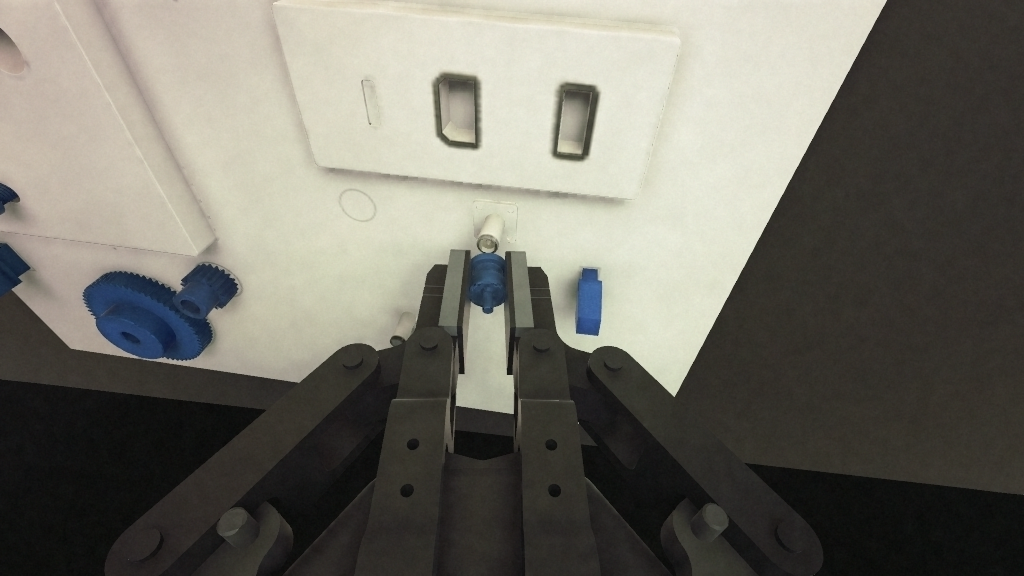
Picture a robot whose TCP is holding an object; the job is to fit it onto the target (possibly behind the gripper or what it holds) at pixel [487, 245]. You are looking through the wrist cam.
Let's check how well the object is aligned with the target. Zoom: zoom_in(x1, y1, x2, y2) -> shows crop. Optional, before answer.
zoom_in(410, 210, 550, 350)
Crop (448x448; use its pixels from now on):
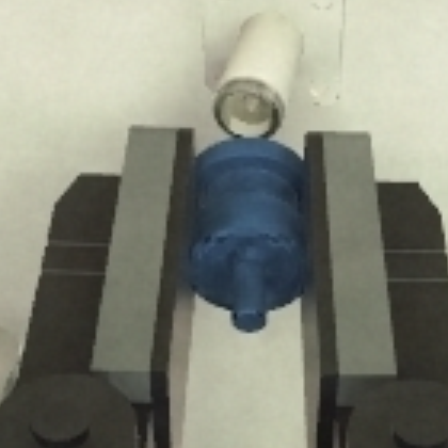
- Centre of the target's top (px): [246, 114]
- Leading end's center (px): [249, 178]
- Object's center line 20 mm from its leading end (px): [247, 310]
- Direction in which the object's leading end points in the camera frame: [-0.03, -0.72, 0.70]
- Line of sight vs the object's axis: 43°
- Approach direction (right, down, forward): [0.13, -0.66, 0.74]
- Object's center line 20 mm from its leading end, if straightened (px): [215, 300]
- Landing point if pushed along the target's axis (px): [260, 139]
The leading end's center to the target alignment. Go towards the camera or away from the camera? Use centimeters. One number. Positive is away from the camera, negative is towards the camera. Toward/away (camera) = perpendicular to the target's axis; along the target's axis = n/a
-0.30
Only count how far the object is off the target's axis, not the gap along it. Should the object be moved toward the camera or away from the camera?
toward the camera
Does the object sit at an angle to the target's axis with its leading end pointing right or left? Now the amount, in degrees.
Left, 10°
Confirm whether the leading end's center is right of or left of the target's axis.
Right
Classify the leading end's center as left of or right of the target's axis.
Right
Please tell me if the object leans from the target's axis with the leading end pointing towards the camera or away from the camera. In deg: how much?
Towards, 1°
